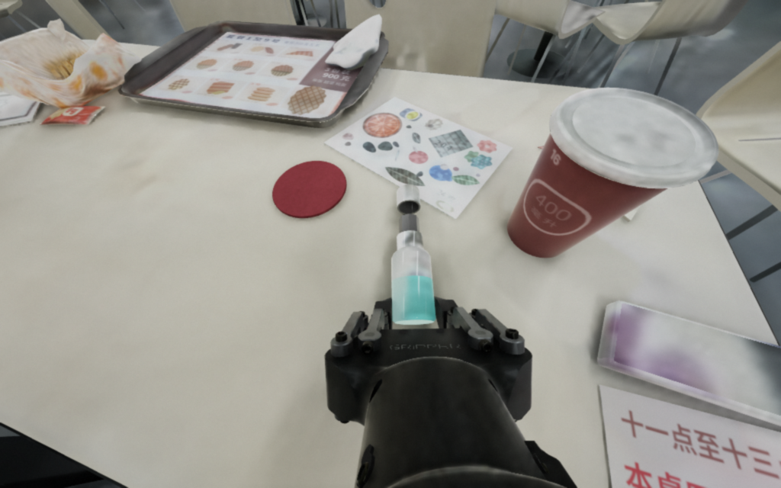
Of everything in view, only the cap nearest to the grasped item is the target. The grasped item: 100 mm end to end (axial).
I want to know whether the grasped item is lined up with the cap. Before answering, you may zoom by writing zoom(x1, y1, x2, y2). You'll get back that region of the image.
zoom(330, 160, 450, 280)
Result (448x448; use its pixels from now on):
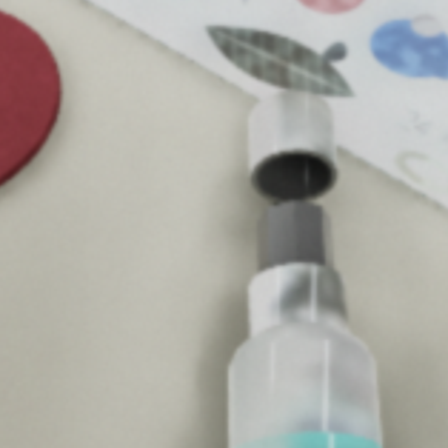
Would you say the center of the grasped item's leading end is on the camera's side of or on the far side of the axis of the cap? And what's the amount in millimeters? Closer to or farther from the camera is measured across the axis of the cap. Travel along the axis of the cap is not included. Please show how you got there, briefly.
Leading end at [293, 220], cap at [294, 177]
Gap along the axis ≈ 19.4 mm
Pushed straight in, it lands at [290, 162]
Its miss has a component of 14.8 px towards the camera
Scale that way ≈ 2.22 px/mm
Offset = 14.8 / 2.22 = 6.7 mm
Answer: camera's side, 6.7 mm
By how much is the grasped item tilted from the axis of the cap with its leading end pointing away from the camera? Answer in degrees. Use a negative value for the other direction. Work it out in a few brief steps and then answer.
If it were straight, the grasped item would be seen about 55° from end-on
It's seen about 60° from end-on
Its tail end leans 60 - 55 = 5° away from the camera, so its leading end points towards the camera
Answer: -5
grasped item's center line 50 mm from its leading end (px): [302, 395]
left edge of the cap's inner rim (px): [256, 180]
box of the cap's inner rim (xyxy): [256, 153, 331, 199]
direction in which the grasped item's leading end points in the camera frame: [-0.01, -0.91, 0.42]
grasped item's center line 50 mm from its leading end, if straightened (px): [303, 389]
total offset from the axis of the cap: 6.7 mm
